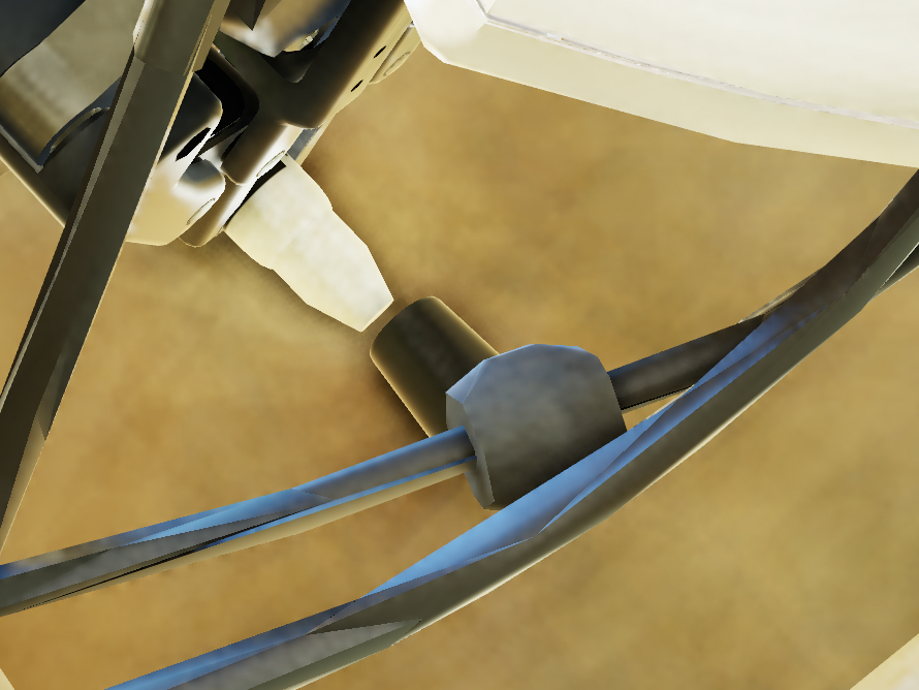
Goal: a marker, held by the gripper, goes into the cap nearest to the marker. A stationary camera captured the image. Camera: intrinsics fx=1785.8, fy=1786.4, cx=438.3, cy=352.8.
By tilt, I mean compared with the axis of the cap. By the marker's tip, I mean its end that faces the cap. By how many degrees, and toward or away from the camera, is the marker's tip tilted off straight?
15 degrees, away from the camera.

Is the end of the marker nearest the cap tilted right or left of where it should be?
right

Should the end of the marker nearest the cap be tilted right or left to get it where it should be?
left

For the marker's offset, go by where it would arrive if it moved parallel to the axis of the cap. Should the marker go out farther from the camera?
No

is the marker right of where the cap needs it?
no

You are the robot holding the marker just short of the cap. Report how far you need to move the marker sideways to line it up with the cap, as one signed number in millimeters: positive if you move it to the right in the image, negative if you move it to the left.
+2 mm

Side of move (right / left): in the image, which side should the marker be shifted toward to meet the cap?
Right
